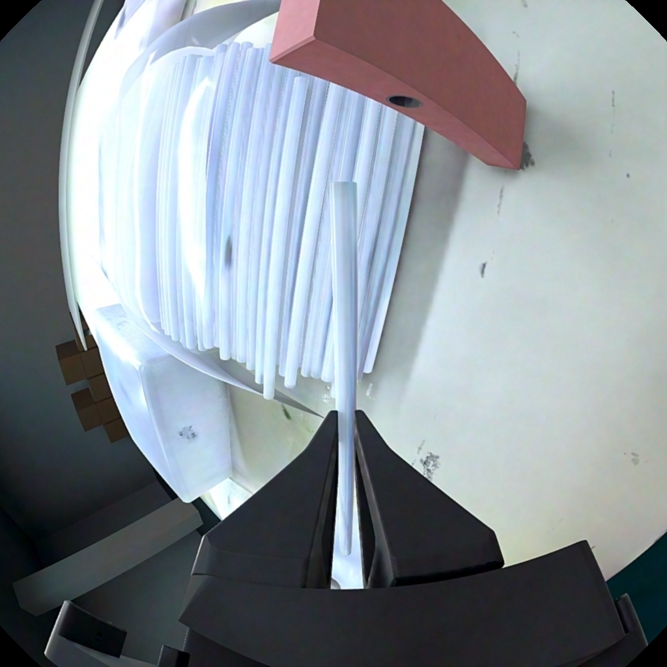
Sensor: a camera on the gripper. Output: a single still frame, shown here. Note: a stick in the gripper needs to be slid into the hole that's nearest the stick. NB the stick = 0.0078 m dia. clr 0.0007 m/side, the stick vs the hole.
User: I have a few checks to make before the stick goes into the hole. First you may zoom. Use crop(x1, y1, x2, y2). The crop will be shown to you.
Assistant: crop(220, 70, 470, 320)
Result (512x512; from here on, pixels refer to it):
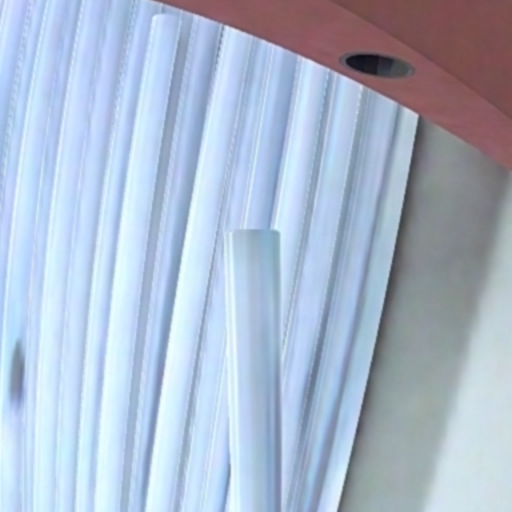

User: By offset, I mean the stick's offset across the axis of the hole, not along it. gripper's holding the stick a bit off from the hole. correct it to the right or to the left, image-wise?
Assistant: to the right

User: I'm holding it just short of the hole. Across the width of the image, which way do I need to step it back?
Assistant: To the right.

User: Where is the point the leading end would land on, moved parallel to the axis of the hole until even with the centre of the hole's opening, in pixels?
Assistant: (277, 46)

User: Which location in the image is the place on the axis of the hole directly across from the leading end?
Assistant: (352, 246)

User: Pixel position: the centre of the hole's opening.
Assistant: (377, 65)

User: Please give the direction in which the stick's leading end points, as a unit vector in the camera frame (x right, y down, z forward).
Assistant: [-0.03, -0.90, -0.43]

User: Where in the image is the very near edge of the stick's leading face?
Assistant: (250, 229)

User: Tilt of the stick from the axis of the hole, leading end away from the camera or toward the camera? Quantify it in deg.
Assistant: 1° toward

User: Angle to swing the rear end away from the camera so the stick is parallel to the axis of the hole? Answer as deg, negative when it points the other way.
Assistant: -1

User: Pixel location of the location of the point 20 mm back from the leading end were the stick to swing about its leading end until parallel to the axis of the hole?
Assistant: (234, 369)

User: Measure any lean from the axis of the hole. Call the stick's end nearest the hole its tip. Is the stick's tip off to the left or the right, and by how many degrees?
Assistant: The left, 8°

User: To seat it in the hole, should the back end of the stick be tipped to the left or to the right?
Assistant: left

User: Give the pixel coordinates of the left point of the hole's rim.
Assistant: (344, 60)
